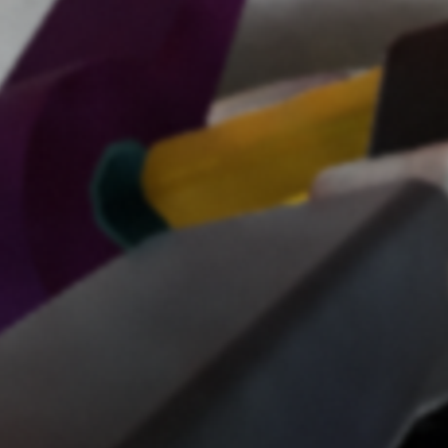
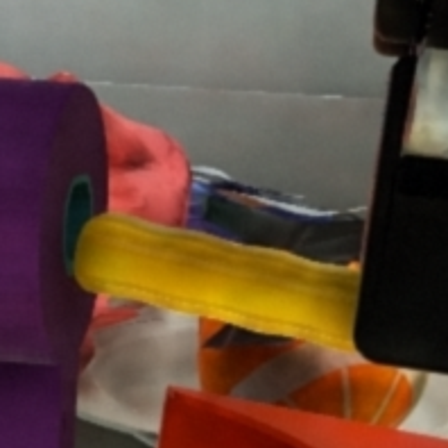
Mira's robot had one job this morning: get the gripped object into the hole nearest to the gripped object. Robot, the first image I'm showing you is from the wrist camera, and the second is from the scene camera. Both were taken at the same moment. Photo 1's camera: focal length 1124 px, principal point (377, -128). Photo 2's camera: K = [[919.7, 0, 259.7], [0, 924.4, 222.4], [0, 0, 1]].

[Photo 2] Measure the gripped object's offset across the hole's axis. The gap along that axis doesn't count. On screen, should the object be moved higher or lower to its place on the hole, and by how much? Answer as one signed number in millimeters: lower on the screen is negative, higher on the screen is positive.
+3.0 mm
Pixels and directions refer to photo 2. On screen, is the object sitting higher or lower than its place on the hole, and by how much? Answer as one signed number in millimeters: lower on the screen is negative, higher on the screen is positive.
-3.0 mm
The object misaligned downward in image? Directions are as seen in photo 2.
Yes
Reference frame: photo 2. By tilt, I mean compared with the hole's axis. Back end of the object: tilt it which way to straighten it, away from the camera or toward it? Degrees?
Away from the camera, 2°
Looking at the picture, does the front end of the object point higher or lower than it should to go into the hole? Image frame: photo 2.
higher
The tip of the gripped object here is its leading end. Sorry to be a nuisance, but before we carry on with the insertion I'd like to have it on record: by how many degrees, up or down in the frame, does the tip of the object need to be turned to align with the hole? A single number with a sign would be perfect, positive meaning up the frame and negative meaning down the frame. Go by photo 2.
-9°
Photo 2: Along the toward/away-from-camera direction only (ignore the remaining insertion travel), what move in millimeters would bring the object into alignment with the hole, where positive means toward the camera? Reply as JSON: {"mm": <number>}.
{"mm": -1.8}
